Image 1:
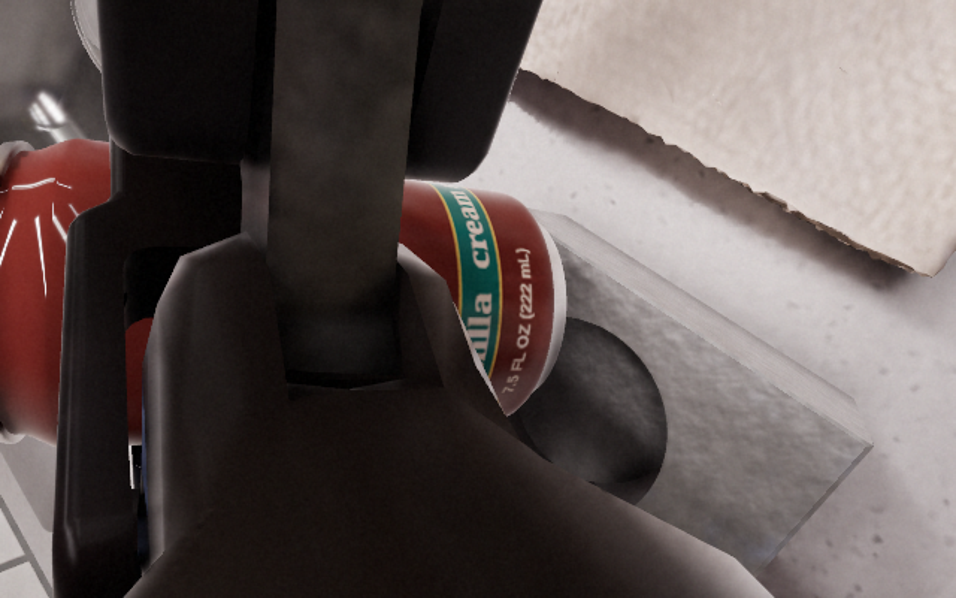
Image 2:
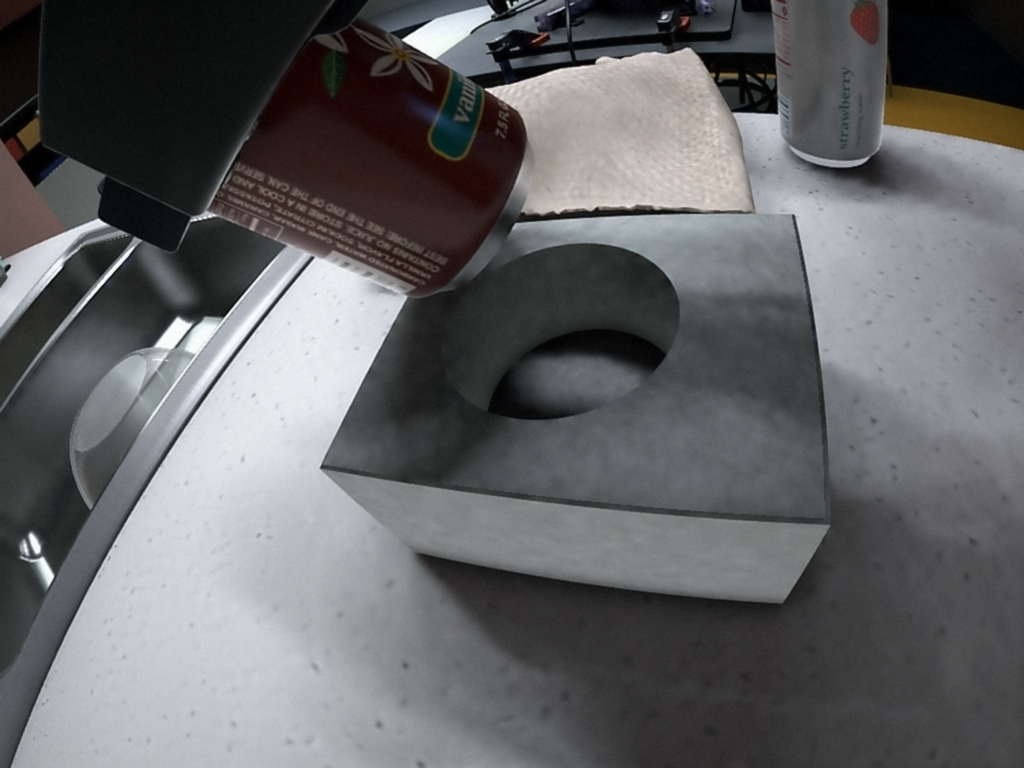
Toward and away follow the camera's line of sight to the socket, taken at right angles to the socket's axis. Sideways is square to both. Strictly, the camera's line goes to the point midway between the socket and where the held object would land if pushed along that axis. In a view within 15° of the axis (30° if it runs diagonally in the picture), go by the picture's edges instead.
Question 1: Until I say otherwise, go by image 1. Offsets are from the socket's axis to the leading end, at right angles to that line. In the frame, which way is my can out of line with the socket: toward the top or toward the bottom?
top
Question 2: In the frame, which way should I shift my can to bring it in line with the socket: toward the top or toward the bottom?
bottom
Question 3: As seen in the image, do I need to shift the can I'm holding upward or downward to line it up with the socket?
downward
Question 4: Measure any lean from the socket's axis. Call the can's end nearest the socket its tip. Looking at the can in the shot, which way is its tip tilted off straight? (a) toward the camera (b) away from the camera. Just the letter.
a
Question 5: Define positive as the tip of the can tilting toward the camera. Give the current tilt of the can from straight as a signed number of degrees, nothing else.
32
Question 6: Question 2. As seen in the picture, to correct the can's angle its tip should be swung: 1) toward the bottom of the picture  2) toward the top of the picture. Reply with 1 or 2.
2
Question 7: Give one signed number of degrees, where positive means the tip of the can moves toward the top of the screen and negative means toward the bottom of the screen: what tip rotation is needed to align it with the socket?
18
